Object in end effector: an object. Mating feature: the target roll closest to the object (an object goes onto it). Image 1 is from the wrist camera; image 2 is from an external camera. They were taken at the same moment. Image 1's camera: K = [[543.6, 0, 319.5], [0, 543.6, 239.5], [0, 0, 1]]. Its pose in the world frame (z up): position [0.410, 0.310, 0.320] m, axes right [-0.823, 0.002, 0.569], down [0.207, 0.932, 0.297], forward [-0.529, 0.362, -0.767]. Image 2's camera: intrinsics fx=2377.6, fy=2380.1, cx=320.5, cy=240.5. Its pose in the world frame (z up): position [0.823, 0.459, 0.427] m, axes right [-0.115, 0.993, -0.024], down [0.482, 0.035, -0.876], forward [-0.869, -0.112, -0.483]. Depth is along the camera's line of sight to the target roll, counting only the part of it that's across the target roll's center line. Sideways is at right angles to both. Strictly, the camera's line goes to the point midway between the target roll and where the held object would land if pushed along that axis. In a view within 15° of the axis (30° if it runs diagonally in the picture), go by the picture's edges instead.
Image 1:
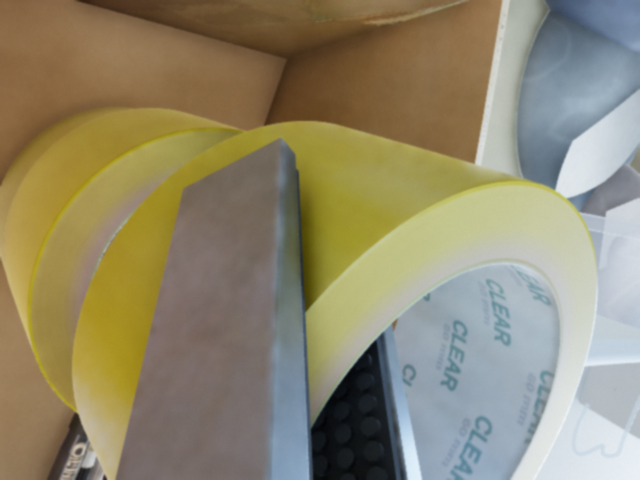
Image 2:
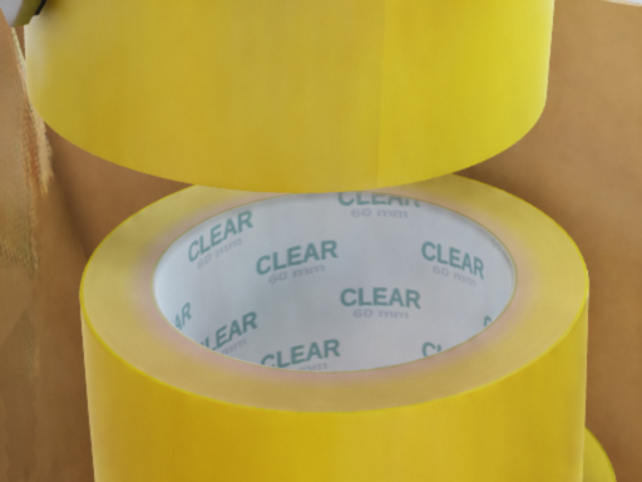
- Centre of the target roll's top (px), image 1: (210, 292)
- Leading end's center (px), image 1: (284, 322)
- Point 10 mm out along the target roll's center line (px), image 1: (222, 303)
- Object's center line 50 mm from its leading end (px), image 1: (406, 420)
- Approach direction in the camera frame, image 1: [-0.57, -0.30, 0.77]
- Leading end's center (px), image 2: (286, 80)
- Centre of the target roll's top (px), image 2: (333, 275)
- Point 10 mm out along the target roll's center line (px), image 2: (332, 238)
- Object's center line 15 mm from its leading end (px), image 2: (288, 18)
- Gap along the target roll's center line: 48.9 mm
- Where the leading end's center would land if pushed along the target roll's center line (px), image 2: (293, 269)
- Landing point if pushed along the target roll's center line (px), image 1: (214, 266)
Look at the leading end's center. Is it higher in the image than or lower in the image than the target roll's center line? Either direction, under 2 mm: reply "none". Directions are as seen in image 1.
Higher
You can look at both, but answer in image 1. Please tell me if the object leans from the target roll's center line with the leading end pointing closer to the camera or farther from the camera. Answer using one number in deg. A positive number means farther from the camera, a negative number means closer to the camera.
-3
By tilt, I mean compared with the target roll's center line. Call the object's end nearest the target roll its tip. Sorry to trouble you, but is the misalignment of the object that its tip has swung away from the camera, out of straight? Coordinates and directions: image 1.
No
